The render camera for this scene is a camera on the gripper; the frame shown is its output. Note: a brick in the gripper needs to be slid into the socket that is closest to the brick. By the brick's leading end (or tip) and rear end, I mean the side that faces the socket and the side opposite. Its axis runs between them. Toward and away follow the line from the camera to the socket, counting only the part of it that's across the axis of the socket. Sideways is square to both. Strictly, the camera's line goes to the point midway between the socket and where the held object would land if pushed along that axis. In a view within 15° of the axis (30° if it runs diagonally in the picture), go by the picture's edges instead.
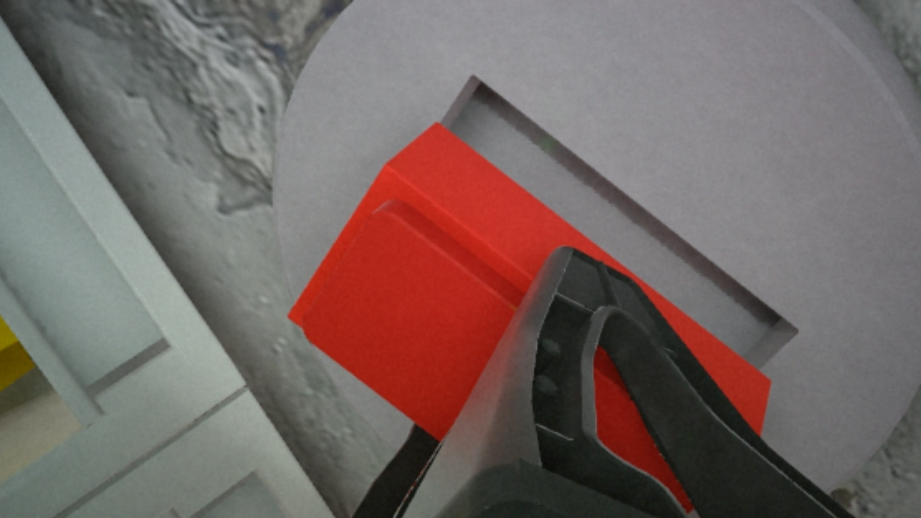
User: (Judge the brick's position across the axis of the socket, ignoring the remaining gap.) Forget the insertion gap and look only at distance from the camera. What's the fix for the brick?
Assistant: Move it away from the camera.
